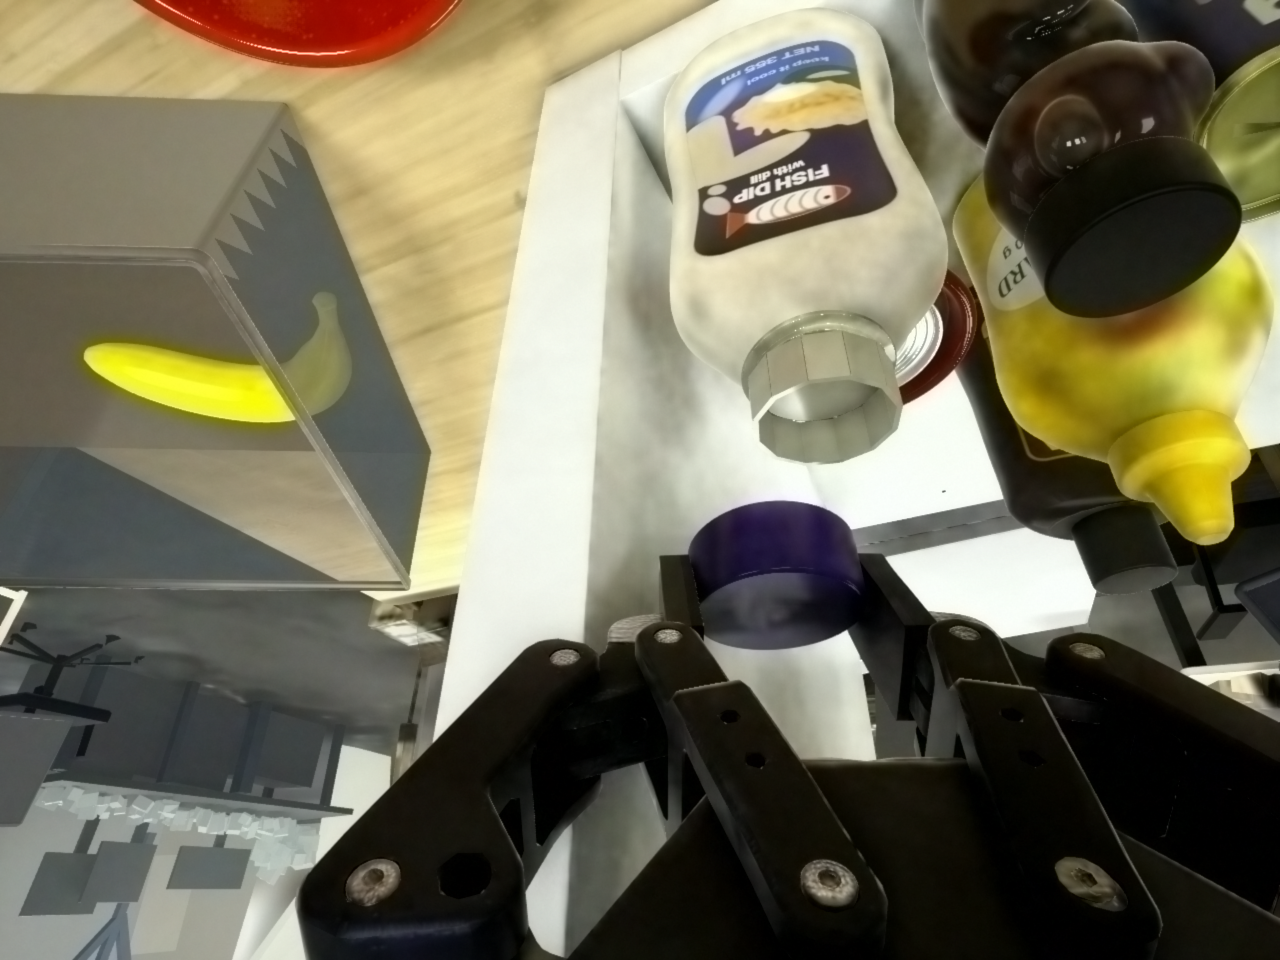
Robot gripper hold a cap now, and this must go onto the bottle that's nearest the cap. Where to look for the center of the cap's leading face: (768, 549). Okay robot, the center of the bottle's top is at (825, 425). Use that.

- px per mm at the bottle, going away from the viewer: 2.4
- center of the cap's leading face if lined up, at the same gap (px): (842, 519)
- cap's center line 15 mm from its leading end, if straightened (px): (774, 607)
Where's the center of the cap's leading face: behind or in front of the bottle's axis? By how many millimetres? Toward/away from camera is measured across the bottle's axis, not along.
behind, 11.0 mm
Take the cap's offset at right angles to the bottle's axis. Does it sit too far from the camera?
Yes.
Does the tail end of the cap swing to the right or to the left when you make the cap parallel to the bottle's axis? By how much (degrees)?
left, 2.3°
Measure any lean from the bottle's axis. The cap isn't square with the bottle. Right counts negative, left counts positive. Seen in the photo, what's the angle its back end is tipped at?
-2.3°
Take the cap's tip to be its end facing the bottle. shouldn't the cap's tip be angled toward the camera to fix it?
yes
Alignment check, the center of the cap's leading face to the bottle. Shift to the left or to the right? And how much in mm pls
right, 17.7 mm
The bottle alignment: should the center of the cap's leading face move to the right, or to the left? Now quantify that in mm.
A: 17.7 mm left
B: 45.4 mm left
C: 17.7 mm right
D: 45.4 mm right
C
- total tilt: 5.3°
